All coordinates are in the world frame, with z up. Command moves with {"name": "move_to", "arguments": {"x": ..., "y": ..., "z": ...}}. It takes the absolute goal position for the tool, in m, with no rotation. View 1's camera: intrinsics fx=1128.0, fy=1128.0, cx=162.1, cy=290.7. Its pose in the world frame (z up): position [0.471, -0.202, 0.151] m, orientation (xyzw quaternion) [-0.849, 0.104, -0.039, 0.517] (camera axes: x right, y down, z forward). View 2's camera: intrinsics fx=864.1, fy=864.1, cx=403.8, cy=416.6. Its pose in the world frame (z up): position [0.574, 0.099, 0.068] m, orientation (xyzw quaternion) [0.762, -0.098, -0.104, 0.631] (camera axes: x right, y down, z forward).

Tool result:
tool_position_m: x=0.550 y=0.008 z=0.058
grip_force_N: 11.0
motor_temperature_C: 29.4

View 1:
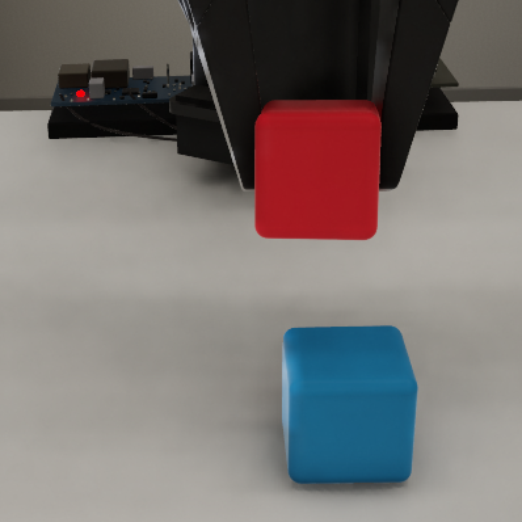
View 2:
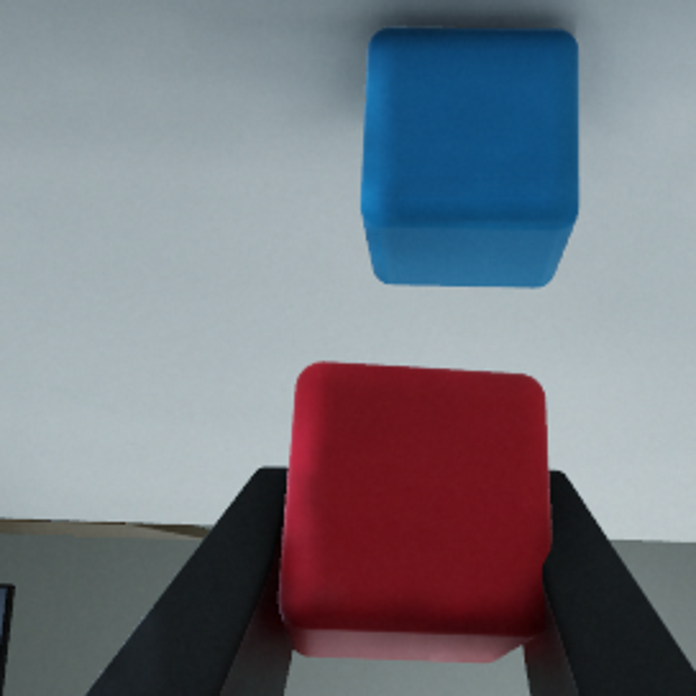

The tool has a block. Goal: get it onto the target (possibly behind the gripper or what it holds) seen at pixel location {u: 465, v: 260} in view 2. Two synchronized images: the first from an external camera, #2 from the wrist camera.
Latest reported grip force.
11.0 N

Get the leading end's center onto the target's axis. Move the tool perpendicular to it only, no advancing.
{"name": "move_to", "arguments": {"x": 0.552, "y": -0.007, "z": 0.058}}
